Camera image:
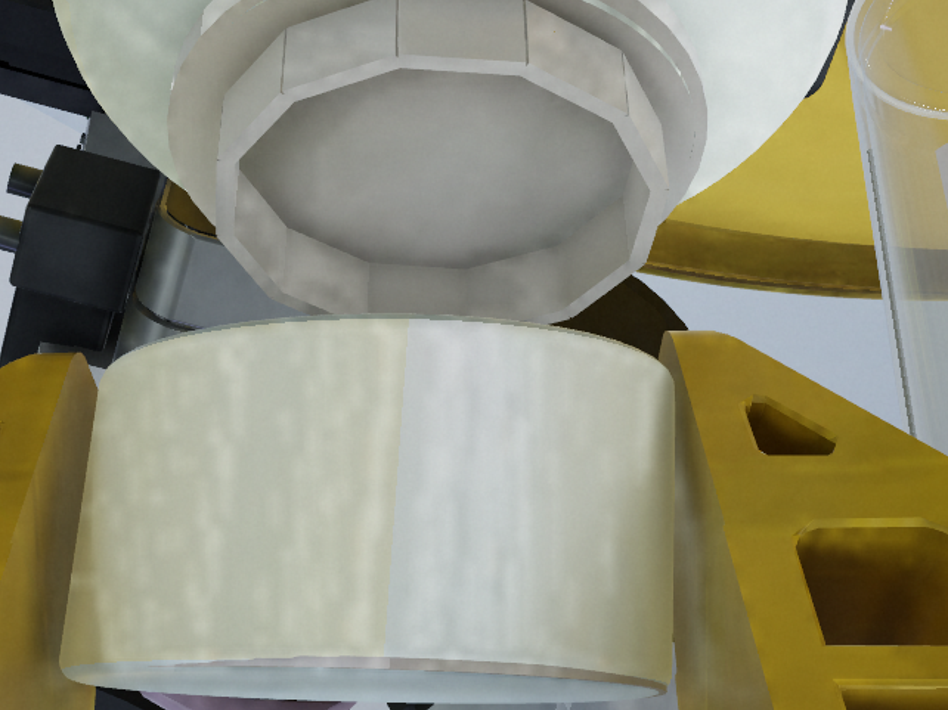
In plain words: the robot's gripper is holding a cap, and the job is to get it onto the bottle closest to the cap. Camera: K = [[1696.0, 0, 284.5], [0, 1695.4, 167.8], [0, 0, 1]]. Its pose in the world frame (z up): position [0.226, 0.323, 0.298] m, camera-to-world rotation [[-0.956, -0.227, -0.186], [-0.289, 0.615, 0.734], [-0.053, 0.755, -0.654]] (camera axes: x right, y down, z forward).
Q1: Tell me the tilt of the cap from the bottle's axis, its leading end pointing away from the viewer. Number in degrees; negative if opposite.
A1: -21

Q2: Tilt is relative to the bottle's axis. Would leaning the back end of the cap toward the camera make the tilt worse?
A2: No

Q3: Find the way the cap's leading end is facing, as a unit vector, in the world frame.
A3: [0.12, -0.34, -0.93]

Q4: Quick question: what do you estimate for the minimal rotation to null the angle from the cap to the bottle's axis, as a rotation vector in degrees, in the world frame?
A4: [20, 7, 0]

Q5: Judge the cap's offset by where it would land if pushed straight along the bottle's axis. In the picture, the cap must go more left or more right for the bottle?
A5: More right

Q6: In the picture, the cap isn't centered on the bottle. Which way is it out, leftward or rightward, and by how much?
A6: Leftward, 4.3 mm

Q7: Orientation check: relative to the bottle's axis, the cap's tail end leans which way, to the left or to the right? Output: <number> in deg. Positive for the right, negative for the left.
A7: 0

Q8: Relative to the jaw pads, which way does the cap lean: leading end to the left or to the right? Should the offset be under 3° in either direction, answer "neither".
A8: neither

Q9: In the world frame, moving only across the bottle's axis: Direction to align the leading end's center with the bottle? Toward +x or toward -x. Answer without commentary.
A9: -x

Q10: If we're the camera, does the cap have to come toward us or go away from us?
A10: toward us

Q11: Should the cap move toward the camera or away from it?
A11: toward

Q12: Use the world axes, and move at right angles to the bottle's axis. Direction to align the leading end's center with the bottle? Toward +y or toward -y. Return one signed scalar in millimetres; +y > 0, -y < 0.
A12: -6.6
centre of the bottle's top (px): [440, 212]
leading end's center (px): [385, 376]
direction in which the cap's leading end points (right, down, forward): [0.03, -0.94, 0.34]
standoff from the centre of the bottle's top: 12.0 mm
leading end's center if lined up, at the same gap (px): [441, 336]
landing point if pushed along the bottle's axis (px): [387, 255]
